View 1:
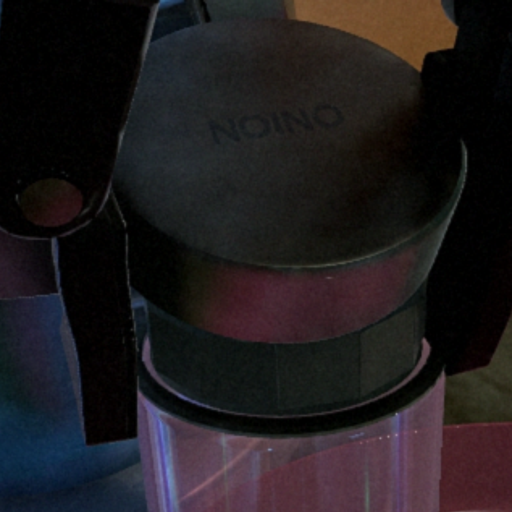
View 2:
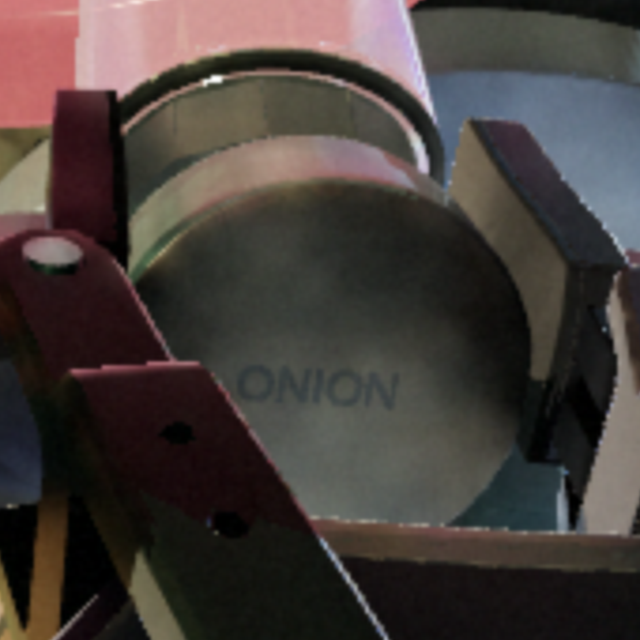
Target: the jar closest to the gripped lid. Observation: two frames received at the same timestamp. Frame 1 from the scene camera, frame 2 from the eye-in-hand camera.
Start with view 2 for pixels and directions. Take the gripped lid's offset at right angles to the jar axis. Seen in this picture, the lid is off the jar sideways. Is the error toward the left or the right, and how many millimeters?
Toward the right, 2 mm

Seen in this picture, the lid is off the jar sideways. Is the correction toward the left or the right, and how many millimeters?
Toward the left, 2 mm

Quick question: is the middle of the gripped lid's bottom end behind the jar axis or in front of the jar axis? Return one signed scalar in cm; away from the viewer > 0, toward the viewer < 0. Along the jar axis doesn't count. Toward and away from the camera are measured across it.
0.0

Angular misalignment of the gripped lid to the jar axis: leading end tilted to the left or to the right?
Left

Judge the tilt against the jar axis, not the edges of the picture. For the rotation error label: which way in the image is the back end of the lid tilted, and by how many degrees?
Right, 6.3°

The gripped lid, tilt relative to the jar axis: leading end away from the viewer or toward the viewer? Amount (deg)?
Away, 26.3°

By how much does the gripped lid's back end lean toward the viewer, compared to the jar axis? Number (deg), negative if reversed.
26.3
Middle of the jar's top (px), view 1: (281, 274)
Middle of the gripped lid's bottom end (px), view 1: (266, 202)
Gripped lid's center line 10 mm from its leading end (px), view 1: (275, 143)
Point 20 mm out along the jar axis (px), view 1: (274, 126)
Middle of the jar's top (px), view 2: (266, 254)
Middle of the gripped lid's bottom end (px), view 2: (293, 327)
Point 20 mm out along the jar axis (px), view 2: (284, 405)
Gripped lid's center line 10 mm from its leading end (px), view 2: (311, 371)
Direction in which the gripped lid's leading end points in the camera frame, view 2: [-0.03, -0.27, 0.96]
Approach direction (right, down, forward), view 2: [0.00, -0.68, 0.73]
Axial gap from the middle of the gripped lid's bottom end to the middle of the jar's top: 1.1 cm
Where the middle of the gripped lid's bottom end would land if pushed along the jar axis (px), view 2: (283, 250)
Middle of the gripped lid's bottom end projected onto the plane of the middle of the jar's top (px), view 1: (270, 279)

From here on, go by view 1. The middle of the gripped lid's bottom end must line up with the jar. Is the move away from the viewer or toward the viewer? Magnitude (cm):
Away, 0.1 cm
